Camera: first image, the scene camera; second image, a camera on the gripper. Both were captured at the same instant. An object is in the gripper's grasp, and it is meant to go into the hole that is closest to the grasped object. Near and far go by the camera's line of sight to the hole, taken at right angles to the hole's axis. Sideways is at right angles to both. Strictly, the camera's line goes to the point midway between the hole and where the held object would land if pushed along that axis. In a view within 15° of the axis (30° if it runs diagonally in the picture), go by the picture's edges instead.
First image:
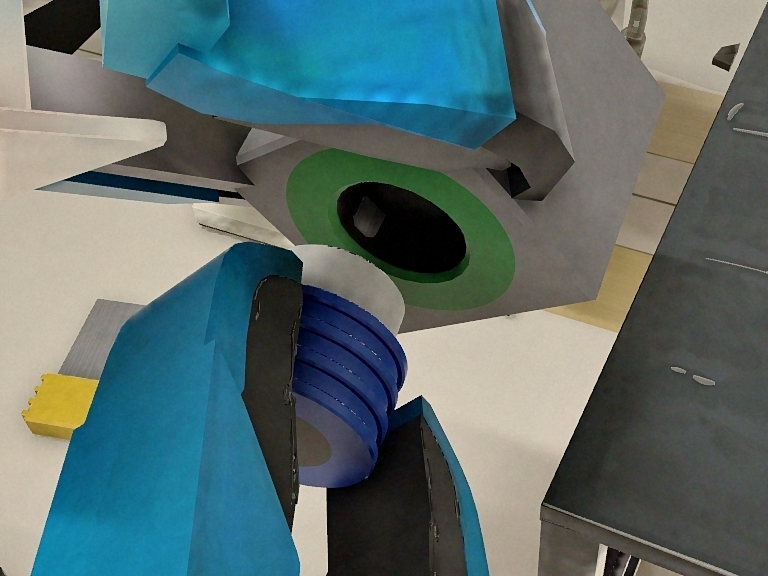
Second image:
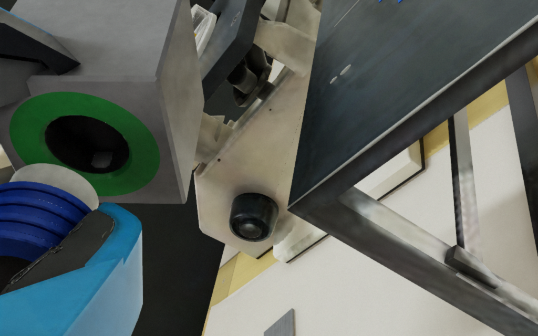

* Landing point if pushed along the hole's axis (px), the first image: (373, 218)
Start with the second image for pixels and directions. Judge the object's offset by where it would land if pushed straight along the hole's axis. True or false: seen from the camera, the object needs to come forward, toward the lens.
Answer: True
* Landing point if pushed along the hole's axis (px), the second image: (71, 152)
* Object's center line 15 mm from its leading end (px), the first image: (315, 341)
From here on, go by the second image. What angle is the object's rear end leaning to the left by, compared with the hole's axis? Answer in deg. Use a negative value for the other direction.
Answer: 3
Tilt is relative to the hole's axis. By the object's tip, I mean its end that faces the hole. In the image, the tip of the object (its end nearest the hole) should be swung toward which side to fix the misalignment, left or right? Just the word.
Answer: left
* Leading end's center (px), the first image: (338, 288)
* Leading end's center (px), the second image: (55, 193)
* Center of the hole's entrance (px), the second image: (85, 148)
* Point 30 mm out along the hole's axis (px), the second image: (64, 208)
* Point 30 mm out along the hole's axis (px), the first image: (349, 335)
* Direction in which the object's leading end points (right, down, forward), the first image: [0.30, -0.77, 0.57]
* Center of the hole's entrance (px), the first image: (397, 233)
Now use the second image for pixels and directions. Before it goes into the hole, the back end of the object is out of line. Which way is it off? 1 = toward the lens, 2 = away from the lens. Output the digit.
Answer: 1
